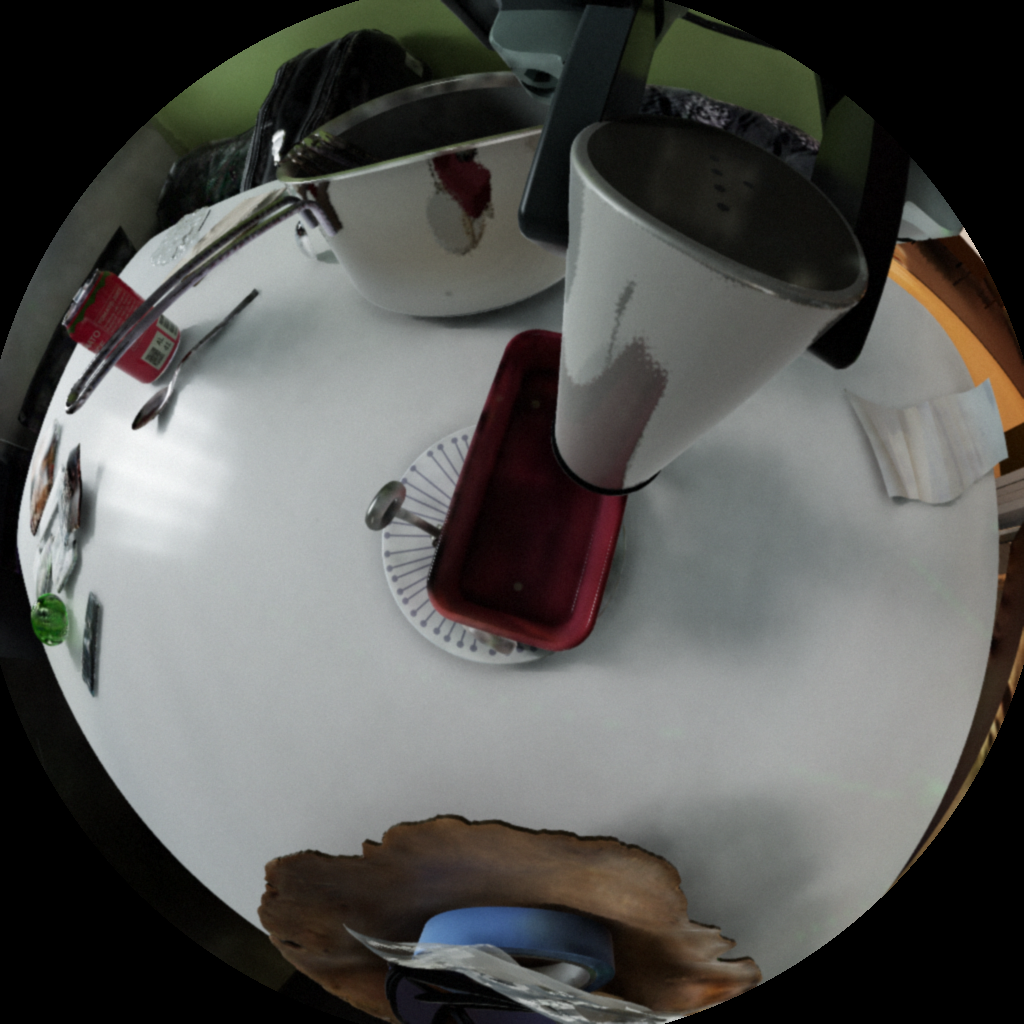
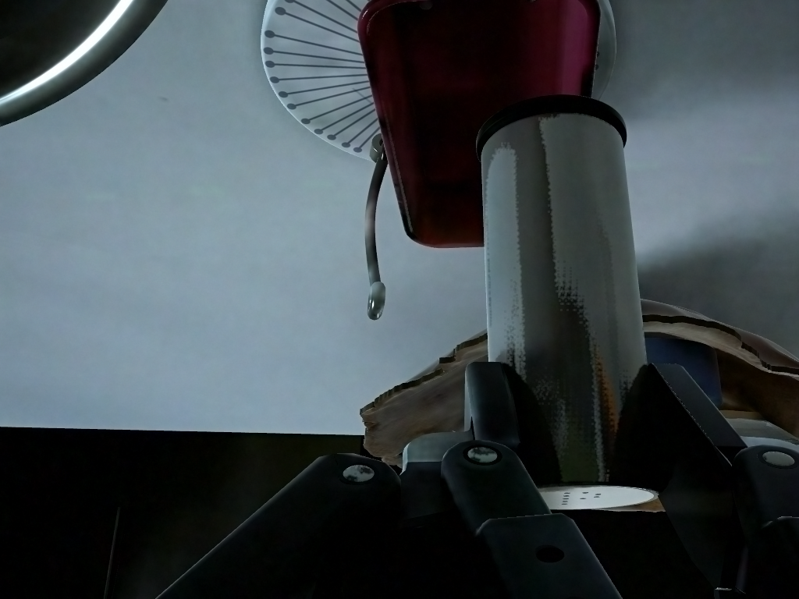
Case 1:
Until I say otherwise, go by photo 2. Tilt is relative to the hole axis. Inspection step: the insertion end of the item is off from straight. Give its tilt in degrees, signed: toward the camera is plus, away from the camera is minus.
4°

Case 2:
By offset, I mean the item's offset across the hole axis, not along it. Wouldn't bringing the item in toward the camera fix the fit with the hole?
No

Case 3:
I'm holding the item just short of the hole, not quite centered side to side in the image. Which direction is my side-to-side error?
Rightward.

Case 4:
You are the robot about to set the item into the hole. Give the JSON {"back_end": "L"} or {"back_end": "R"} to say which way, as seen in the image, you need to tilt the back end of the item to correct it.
{"back_end": "L"}

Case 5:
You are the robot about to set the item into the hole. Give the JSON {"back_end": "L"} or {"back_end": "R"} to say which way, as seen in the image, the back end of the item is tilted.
{"back_end": "R"}

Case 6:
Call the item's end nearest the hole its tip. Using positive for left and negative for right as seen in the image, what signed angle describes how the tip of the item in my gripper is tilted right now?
2°
